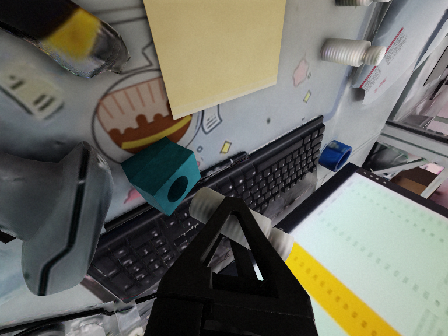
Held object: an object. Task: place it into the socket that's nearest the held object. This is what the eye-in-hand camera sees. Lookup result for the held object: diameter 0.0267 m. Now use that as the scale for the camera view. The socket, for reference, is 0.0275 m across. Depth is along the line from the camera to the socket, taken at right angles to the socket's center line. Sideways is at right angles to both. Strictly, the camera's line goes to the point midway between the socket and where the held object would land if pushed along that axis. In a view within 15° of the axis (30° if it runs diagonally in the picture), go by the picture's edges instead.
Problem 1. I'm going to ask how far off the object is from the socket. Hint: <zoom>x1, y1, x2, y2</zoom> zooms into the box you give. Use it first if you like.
<zoom>130, 110, 340, 320</zoom>
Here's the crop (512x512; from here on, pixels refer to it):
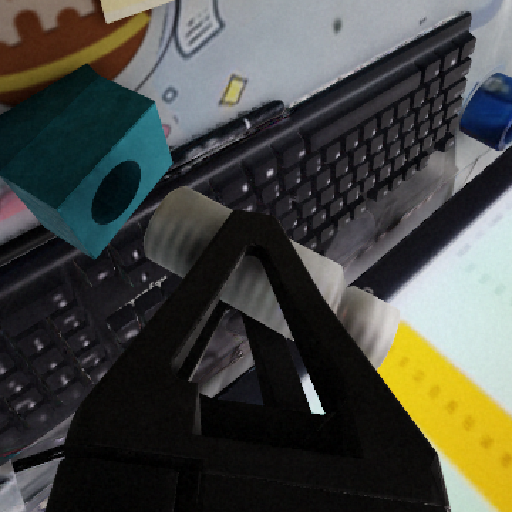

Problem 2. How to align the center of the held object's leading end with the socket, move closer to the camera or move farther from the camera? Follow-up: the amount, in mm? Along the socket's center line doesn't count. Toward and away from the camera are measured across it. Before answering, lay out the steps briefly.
Leading end at (162, 219), socket at (117, 192)
Gap along the axis ≈ 27.5 mm
Pushed straight in, it lands at (102, 184)
Its miss has a component of 17.0 px closer to the camera
Scale that way ≈ 1.39 px/mm
Offset = 17.0 / 1.39 = 12.2 mm
So: Farther, 12.2 mm

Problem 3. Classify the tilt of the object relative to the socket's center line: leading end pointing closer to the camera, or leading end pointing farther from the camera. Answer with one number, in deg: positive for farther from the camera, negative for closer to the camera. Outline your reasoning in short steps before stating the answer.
If it were straight, the object would be seen about 67° from end-on
It's seen about 73° from end-on
Its back end leans 73 - 67 = 6° farther from the camera, so its leading end points closer to the camera
So: -6

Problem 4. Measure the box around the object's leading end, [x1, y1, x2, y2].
[140, 185, 183, 253]

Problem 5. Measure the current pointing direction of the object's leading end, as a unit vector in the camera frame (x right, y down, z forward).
[-0.88, -0.41, 0.25]
